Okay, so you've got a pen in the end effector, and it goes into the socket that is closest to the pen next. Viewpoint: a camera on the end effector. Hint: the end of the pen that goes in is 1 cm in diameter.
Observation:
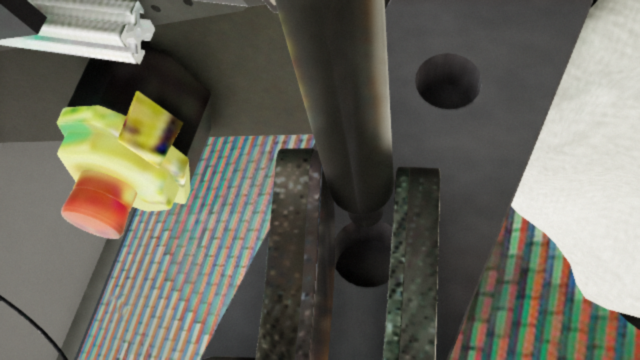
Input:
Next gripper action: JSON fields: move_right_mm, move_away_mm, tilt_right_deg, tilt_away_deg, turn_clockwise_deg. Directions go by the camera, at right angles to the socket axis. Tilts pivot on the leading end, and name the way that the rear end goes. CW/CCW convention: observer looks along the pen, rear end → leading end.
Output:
{"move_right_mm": 0.1, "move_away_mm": 0.1, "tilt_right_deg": 2, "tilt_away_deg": 3, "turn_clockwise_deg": 0}
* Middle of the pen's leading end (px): (365, 210)
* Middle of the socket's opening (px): (367, 252)
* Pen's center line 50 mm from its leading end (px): (340, 60)
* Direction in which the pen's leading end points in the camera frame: [0.11, 0.36, 0.93]
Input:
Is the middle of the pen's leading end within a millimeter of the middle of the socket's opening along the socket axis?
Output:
No
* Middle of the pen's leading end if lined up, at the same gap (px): (365, 209)
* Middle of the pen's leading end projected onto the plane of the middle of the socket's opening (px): (367, 252)
